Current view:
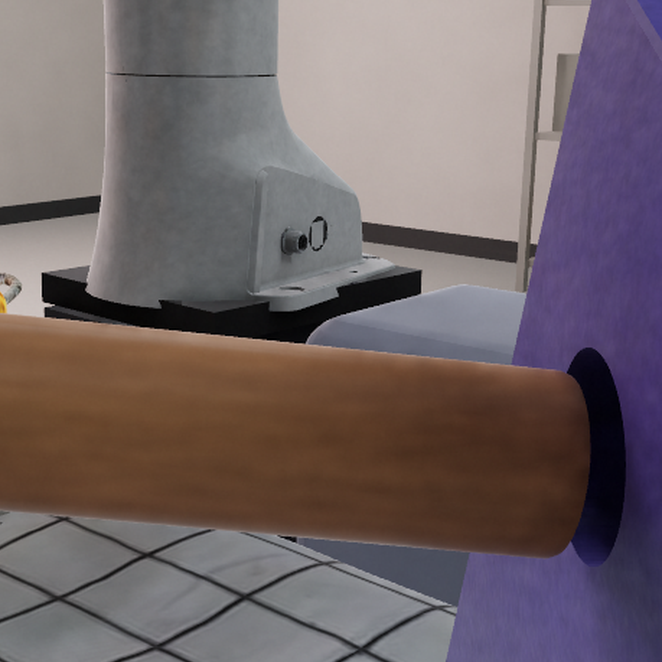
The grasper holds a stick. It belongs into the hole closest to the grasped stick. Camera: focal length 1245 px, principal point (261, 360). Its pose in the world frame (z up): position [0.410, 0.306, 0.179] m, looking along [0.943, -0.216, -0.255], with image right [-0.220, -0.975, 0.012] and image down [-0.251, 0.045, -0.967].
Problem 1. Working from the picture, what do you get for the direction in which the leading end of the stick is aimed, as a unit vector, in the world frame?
[-0.16, -0.98, -0.11]
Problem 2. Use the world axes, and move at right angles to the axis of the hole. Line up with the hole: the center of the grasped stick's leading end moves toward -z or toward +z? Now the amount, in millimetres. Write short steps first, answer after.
Move toward the bottom of the picture ≈ -1.1 mm, along [-0.33, 0.06, -0.94]
Move further from the camera ≈ 1.7 mm, along [0.93, -0.16, -0.33]
z: -1.1 × -0.94 + 1.7 × -0.33 = 0.5 mm
=> +z, 0.5 mm
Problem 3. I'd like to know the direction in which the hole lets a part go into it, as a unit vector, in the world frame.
[-0.17, -0.99, 0.00]
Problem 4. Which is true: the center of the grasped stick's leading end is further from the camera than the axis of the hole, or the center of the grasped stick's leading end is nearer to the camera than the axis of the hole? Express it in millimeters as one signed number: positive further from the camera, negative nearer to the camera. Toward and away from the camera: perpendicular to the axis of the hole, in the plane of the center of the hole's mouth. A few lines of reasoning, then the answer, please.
Leading end at (559, 464), hole at (588, 456)
Gap along the axis ≈ 4.3 mm
Pushed straight in, it lands at (592, 464)
Its miss has a component of 4.2 px nearer to the camera
Scale that way ≈ 2.41 px/mm
Offset = 4.2 / 2.41 = 1.7 mm
=> -1.7
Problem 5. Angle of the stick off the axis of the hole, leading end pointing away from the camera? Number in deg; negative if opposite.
3
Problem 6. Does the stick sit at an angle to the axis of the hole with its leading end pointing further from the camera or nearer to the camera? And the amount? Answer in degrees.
Further, 3°
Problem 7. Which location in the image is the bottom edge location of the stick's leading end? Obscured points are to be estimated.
(553, 559)
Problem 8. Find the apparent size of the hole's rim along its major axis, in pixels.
219 px
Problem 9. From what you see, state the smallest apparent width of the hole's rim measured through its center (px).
69 px
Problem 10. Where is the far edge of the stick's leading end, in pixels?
(529, 464)
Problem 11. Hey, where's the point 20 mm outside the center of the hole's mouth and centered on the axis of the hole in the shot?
(437, 457)
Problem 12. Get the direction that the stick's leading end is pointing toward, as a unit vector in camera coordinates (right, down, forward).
[0.99, 0.10, 0.09]
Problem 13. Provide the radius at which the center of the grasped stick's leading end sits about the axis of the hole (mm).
2.0 mm
